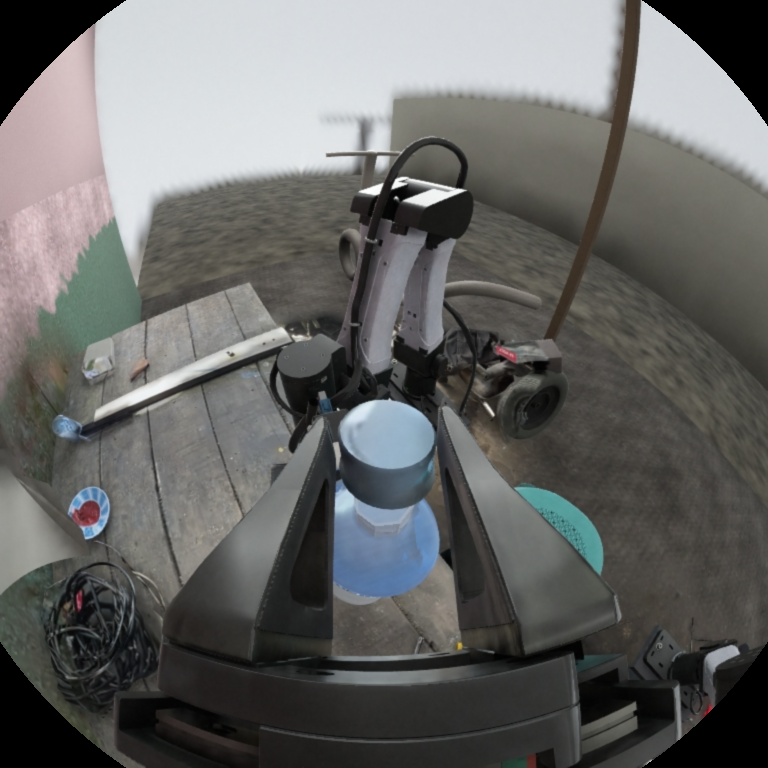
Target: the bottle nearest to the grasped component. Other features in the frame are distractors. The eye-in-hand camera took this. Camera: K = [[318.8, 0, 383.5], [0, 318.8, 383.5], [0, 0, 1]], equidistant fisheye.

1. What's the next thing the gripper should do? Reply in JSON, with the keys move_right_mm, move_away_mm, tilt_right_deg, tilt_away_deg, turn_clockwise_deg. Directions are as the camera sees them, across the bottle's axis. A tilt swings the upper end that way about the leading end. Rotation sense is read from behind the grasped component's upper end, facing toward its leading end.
{"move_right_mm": 0.3, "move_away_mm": 4.4, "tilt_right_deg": 1, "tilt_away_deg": -5, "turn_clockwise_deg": 0}
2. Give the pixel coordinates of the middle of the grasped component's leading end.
(387, 468)
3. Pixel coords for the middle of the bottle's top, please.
(384, 498)
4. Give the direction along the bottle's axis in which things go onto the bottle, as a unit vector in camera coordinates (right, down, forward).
[-0.05, 0.70, 0.71]
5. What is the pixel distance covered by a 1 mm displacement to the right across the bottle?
2.2
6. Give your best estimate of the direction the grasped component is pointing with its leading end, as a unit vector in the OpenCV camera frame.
[-0.05, 0.77, 0.64]
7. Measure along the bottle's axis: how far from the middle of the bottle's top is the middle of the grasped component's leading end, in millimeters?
35 mm
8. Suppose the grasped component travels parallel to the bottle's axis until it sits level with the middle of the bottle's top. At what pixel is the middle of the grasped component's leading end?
(382, 506)
